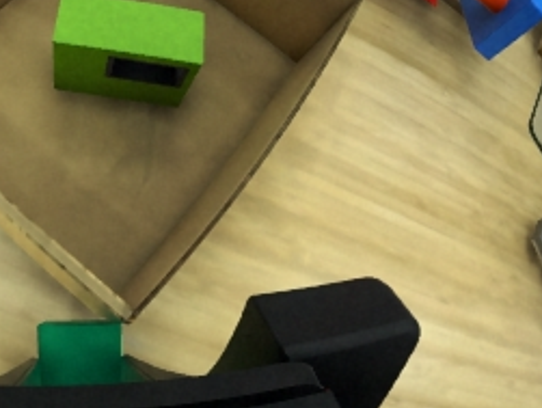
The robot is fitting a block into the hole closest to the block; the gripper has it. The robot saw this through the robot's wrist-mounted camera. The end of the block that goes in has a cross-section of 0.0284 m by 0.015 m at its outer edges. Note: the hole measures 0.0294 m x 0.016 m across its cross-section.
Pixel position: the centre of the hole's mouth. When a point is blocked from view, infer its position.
[146, 72]

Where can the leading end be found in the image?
[80, 322]

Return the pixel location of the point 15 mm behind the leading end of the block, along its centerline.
[81, 362]

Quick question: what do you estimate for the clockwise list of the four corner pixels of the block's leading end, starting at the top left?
[36, 324], [44, 320], [121, 319], [120, 323]

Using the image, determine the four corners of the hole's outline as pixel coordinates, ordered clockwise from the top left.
[114, 58], [183, 69], [175, 85], [110, 76]

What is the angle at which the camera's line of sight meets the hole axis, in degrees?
61°

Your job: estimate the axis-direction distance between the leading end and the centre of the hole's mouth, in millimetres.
104.8 mm

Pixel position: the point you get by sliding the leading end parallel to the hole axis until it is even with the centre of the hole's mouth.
[115, 60]

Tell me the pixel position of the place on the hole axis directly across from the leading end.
[117, 326]

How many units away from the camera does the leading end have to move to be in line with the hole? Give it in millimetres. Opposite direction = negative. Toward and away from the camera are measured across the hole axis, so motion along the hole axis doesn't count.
7.7

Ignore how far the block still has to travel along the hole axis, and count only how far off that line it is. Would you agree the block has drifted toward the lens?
Yes

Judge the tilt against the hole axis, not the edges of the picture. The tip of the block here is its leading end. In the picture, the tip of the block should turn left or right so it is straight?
right

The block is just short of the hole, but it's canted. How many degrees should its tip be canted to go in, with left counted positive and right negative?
-9°

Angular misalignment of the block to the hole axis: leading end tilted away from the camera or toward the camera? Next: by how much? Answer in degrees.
toward, 4°

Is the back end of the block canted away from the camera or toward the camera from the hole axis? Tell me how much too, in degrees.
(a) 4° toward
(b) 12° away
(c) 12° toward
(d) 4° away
d

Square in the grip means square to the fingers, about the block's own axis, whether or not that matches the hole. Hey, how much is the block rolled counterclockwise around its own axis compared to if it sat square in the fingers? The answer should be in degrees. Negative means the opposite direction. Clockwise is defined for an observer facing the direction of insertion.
8
